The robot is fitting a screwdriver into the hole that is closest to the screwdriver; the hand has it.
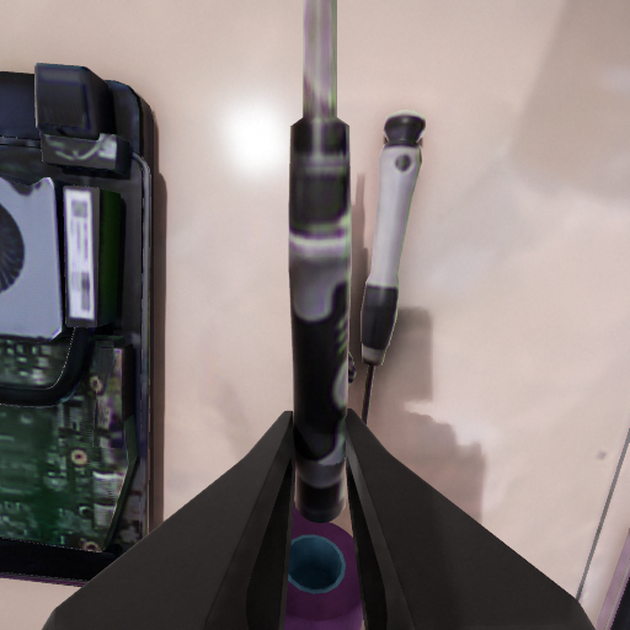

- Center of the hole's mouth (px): (313, 561)
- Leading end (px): (320, 499)
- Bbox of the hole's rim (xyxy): [285, 537, 341, 589]
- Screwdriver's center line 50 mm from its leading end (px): (319, 390)
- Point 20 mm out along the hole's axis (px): (320, 511)
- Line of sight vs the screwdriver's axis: 34°
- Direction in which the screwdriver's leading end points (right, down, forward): [0.01, 0.89, 0.45]

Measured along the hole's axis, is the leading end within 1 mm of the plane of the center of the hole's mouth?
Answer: No
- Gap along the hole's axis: 16.9 mm
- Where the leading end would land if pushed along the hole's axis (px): (315, 539)

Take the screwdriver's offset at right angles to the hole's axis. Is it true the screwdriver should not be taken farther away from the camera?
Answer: Yes

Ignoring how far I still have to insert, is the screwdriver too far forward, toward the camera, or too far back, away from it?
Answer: It's too far back.

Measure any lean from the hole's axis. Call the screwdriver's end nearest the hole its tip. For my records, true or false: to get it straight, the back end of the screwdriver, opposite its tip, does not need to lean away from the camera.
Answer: False
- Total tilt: 17°
